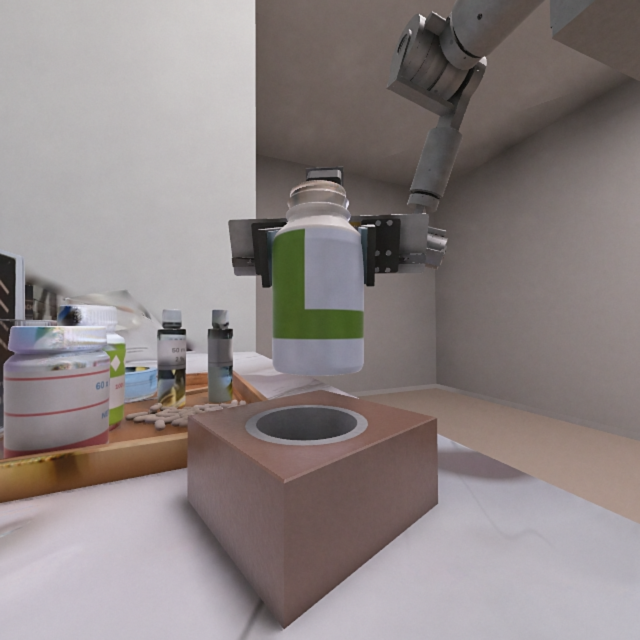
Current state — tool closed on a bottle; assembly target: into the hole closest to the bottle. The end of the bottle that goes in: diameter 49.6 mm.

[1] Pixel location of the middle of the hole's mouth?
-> (307, 421)

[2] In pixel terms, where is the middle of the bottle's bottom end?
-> (318, 369)

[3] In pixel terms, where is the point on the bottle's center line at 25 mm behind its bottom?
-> (318, 323)

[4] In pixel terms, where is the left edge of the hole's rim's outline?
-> (256, 421)

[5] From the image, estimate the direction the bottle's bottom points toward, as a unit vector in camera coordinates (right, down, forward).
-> [0.00, 1.00, -0.03]

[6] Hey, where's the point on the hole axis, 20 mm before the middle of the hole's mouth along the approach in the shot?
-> (306, 382)

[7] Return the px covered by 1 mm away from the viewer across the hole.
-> 0.6

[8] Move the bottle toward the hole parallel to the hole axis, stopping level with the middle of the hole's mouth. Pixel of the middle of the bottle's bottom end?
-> (318, 416)

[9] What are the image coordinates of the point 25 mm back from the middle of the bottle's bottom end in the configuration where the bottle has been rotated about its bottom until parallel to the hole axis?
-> (317, 323)

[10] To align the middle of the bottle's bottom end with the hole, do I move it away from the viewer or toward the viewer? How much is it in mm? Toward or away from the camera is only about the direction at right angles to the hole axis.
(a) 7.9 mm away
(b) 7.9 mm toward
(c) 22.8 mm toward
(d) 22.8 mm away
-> b

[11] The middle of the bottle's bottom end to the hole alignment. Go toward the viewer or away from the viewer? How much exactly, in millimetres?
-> 7.9 mm toward

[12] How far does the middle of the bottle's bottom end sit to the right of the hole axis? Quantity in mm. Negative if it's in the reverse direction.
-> 5.9

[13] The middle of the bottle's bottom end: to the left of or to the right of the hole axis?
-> Right

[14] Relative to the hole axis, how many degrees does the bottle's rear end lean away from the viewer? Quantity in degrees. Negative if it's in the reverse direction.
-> 0.5
